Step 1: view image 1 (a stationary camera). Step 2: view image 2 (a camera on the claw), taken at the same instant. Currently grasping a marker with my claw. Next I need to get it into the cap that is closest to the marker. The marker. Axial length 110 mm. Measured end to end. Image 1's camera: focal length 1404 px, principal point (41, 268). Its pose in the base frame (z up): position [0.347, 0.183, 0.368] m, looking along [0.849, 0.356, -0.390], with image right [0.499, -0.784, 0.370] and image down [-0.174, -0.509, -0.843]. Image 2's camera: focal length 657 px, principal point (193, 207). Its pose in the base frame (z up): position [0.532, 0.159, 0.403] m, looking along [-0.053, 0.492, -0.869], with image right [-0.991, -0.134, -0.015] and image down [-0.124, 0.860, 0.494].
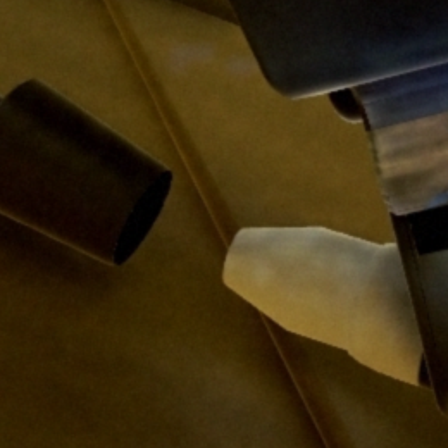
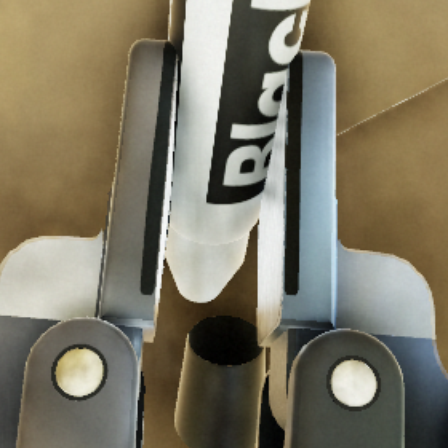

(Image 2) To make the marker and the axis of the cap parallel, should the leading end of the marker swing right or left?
right

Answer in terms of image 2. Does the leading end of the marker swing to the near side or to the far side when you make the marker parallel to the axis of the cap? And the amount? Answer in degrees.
13.3° to the near side

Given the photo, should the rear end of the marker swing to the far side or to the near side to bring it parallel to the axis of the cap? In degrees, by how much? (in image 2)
13.3° to the far side

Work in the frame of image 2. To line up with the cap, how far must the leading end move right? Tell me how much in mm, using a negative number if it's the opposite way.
5.9

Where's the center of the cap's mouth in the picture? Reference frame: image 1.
(141, 217)

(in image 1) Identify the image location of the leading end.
(235, 256)

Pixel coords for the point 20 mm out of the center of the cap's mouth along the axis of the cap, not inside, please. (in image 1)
(270, 292)

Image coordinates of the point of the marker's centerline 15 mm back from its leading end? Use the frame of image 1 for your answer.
(340, 290)

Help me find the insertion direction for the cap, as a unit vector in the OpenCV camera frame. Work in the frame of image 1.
[-0.82, -0.50, 0.27]

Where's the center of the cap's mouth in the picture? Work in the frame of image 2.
(226, 340)

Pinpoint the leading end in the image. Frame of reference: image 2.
(199, 285)

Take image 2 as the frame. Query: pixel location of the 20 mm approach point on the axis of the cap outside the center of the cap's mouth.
(233, 255)

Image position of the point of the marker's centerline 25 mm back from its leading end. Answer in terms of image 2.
(213, 184)

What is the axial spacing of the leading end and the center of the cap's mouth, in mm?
12.7

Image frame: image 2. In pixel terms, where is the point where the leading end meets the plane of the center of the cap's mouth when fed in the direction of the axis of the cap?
(196, 338)

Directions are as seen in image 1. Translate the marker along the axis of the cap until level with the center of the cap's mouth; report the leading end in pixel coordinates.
(155, 210)

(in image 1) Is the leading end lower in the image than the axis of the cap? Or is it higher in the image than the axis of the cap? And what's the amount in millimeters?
1.7 mm higher

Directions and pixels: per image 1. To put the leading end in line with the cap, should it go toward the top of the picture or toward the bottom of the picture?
down
